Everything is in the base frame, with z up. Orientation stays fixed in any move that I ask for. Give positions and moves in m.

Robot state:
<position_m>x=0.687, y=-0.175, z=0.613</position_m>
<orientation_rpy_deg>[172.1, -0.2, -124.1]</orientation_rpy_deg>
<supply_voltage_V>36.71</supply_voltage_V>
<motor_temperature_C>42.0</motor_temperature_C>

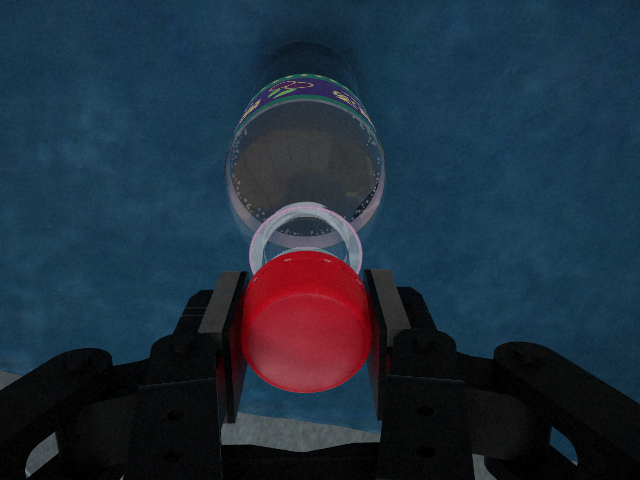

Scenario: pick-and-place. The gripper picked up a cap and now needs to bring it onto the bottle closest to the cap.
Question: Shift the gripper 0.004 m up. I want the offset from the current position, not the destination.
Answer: x=0.000, y=0.000, z=0.004

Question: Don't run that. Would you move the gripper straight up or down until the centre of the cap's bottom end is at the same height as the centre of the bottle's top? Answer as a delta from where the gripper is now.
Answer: x=0.000, y=0.000, z=-0.011
